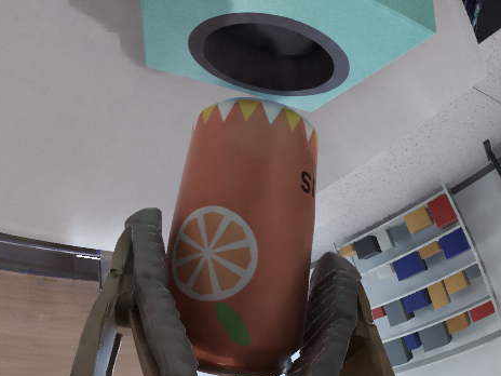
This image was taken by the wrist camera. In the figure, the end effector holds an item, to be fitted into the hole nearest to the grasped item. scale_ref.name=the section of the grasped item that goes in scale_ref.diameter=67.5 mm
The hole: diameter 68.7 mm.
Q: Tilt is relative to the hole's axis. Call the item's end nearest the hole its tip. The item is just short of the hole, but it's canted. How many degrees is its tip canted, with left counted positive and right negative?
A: +3.0°
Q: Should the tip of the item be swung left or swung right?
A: It should be swung right.
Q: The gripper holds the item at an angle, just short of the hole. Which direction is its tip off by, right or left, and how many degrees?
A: Left, 3.0 degrees
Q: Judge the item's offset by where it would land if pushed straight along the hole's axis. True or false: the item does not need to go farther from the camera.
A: True
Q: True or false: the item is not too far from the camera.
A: False
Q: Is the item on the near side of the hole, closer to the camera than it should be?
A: No
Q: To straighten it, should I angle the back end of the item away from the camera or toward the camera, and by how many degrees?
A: Away from the camera, 12.5 degrees
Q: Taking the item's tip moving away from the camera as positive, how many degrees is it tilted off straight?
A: 12.5°
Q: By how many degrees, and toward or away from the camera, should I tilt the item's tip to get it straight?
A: 12.5 degrees, toward the camera.
